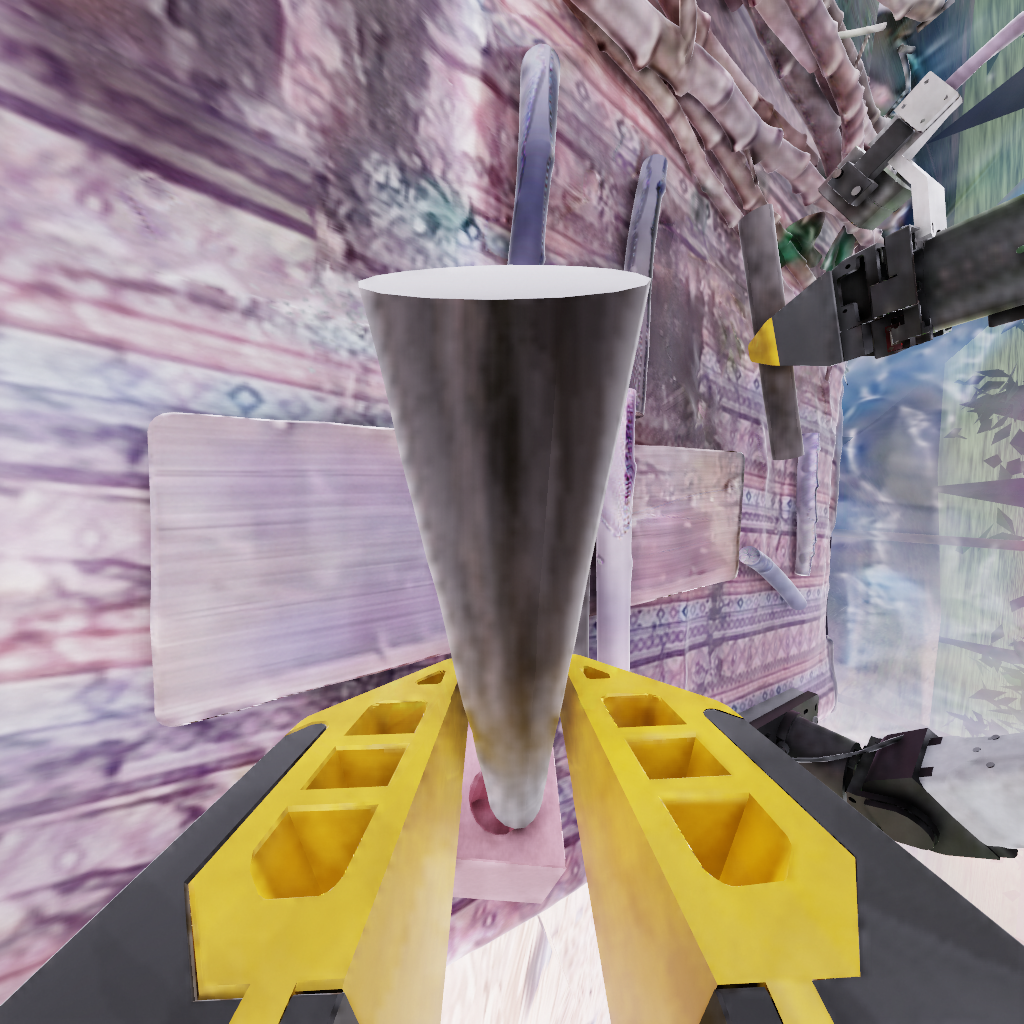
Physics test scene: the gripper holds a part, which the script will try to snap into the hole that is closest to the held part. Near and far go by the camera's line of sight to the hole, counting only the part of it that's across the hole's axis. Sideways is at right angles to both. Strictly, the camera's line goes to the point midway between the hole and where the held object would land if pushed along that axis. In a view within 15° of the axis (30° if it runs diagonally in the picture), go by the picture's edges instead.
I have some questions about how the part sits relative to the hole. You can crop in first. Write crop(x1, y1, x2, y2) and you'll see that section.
crop(400, 600, 680, 880)
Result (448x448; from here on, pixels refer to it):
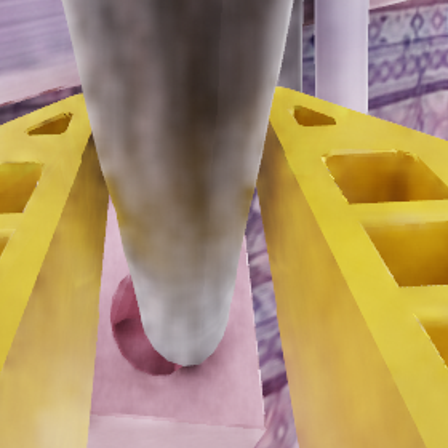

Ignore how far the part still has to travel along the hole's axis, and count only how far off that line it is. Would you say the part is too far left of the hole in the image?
No

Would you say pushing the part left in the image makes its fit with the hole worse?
No

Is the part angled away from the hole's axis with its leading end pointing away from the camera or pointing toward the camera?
Away

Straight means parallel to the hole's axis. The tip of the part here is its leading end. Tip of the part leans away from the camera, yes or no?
Yes

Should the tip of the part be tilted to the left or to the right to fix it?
The tip should be tilted to the left.

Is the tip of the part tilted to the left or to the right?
The tip is tilted to the right.
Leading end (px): x=184, y=307
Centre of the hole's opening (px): x=156, y=315
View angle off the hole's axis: 26 degrees
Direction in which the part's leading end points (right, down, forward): [0.01, 0.77, 0.64]
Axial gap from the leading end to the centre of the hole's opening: 6 mm
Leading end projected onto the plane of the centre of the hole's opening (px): x=179, y=318
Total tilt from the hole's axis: 19 degrees
